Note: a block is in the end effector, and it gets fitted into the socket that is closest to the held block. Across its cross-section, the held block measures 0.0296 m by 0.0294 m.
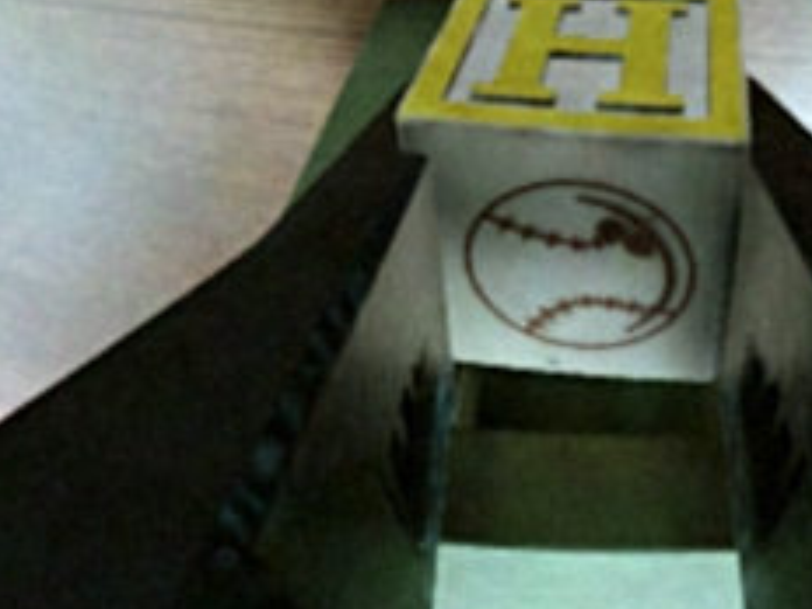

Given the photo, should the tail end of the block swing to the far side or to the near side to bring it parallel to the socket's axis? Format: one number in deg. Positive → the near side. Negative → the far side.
1
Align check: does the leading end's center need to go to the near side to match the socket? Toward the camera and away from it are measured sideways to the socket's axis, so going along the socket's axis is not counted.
no
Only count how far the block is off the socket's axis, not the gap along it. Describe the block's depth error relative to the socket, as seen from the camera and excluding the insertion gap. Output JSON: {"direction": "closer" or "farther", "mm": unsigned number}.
{"direction": "closer", "mm": 8}
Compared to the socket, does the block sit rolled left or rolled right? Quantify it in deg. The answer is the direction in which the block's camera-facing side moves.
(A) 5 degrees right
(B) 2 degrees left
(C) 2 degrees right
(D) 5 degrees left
D
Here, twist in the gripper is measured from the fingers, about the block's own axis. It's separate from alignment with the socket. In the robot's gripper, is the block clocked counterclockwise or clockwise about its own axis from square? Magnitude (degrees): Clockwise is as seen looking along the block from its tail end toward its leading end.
clockwise, 8 degrees
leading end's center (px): (587, 277)
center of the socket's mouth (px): (584, 343)
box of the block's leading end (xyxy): [423, 186, 721, 384]
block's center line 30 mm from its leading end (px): (588, 45)
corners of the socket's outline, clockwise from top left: (480, 260), (695, 266), (709, 434), (449, 426)
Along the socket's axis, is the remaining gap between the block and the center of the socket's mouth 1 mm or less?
no
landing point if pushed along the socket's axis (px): (586, 387)
